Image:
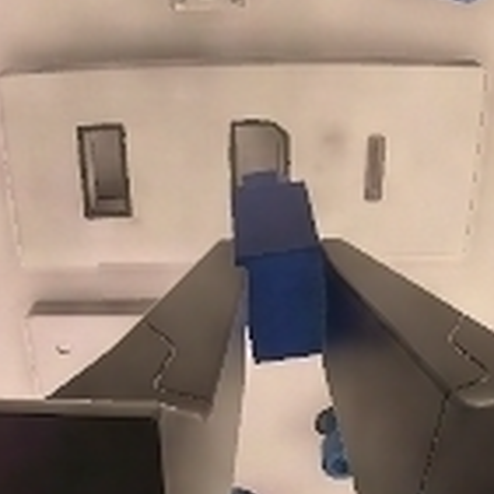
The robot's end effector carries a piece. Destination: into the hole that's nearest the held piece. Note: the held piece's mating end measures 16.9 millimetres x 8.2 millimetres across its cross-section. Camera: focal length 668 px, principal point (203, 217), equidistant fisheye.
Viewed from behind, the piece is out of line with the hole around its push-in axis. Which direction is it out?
Counterclockwise
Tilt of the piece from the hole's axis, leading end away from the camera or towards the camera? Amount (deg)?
Towards, 9°
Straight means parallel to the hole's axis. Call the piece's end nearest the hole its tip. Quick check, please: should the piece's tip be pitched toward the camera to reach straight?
No
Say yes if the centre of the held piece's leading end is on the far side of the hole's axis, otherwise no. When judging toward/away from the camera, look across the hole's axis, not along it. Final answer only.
No
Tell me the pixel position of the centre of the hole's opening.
(259, 166)
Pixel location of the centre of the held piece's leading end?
(271, 211)
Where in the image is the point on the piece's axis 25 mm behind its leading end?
(285, 303)
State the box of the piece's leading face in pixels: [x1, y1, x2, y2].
[242, 169, 296, 252]
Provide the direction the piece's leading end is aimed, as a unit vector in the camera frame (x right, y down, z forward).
[0.00, -0.55, 0.84]
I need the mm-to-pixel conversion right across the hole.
4.2
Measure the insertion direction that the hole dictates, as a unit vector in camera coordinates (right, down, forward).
[0.02, -0.41, 0.91]
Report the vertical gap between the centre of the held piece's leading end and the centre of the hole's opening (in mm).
39.7 mm
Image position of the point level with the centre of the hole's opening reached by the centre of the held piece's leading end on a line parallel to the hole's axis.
(257, 142)
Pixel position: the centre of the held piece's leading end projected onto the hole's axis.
(273, 242)
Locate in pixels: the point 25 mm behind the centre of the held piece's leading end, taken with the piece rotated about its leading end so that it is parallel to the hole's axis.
(284, 282)
